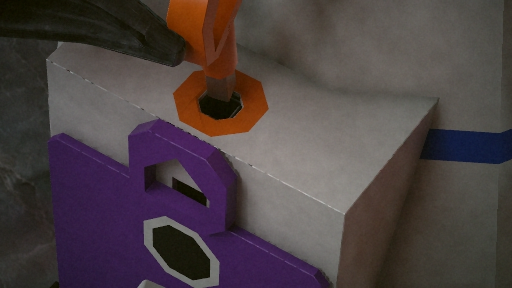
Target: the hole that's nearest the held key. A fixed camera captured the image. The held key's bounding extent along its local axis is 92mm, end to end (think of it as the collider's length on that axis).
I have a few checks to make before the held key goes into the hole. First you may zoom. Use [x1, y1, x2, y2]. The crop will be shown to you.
[140, 40, 290, 190]
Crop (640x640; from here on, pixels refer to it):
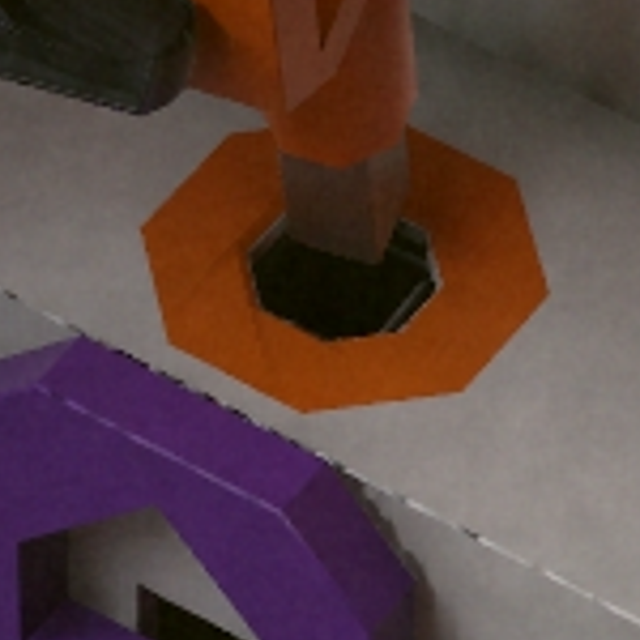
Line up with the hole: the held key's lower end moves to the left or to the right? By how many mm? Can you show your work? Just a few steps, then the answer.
Lower end at [352, 227], hole at [344, 261]
Gap along the axis ≈ 2.4 mm
Pushed straight in, it lands at [351, 247]
Its miss has a component of 6.6 px to the right
Scale that way ≈ 12.06 px/mm
Offset = 6.6 / 12.06 = 0.5 mm
Final answer: Left, 0.5 mm
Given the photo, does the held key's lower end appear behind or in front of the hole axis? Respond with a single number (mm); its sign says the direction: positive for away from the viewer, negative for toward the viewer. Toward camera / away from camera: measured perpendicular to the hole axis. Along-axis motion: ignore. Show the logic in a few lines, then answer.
Lower end at [352, 227], hole at [344, 261]
Gap along the axis ≈ 2.4 mm
Pushed straight in, it lands at [351, 247]
Its miss has a component of 13.6 px away from the viewer
Scale that way ≈ 8.86 px/mm
Offset = 13.6 / 8.86 = 1.5 mm
Final answer: 1.5
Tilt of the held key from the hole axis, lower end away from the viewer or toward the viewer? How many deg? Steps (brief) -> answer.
If it were straight, the held key would be seen about 43° from end-on
It's seen about 28° from end-on
Its top leans 43 - 28 = 15° toward the viewer, so its lower end points away from the viewer
Final answer: Away, 15°
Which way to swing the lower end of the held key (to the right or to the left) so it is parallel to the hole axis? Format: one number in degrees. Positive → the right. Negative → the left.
-4
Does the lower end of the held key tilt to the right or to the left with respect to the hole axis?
Right
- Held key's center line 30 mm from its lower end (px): [331, 51]
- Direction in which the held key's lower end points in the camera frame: [0.04, 0.44, 0.90]
